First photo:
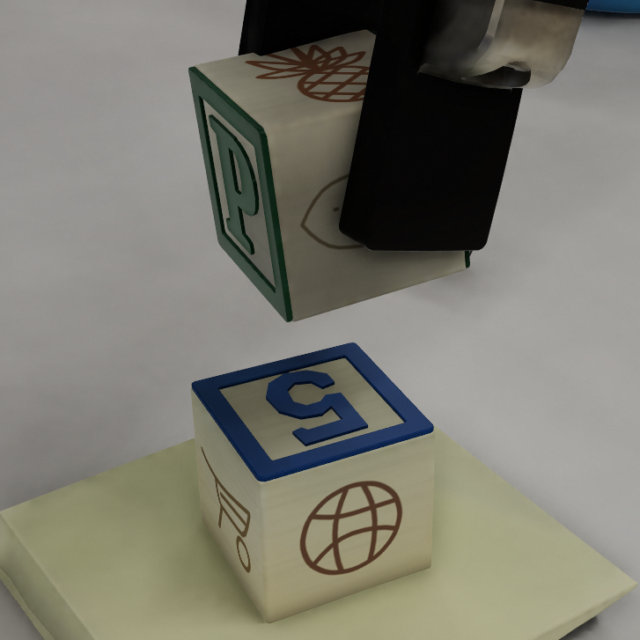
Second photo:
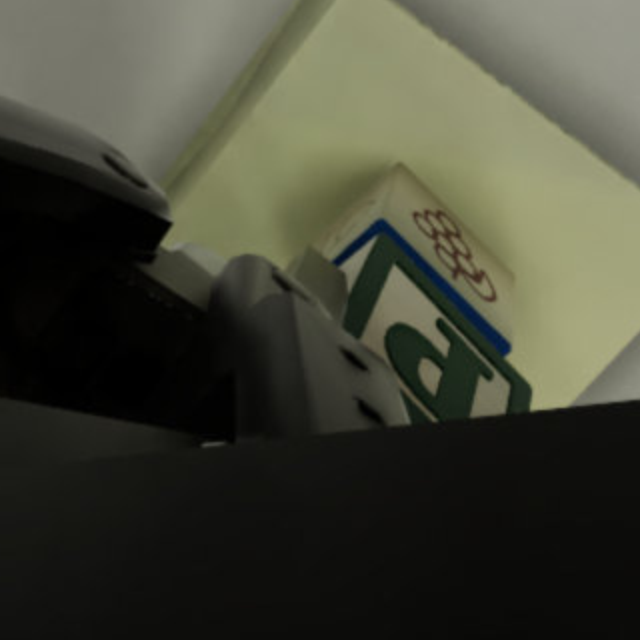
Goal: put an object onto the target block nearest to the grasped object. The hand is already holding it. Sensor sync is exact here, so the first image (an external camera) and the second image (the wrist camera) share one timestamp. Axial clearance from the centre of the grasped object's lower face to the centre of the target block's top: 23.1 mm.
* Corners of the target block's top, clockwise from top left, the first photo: [187, 382], [354, 340], [437, 426], [258, 479]
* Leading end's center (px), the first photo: [341, 257]
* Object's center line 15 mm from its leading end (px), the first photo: [331, 167]
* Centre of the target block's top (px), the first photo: [310, 404]
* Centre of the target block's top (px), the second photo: [380, 342]

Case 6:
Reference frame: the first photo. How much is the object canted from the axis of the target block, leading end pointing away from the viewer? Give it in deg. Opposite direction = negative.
1

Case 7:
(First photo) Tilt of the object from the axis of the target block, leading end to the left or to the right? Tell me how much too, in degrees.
Right, 5°
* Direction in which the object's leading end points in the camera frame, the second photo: [0.21, -0.27, 0.94]
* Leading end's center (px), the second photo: [380, 370]
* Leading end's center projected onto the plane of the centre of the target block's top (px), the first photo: [343, 383]
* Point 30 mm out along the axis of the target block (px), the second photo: [353, 444]

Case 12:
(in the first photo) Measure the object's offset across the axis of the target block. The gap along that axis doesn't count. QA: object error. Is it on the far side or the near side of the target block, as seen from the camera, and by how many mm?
Far side, 5.9 mm

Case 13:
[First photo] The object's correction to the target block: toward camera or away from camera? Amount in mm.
Toward camera, 5.9 mm.
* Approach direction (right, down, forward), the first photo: [-0.06, 0.85, 0.52]

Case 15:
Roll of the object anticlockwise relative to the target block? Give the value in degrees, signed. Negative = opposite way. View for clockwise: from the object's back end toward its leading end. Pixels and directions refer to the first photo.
-2
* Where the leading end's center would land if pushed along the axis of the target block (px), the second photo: [398, 299]
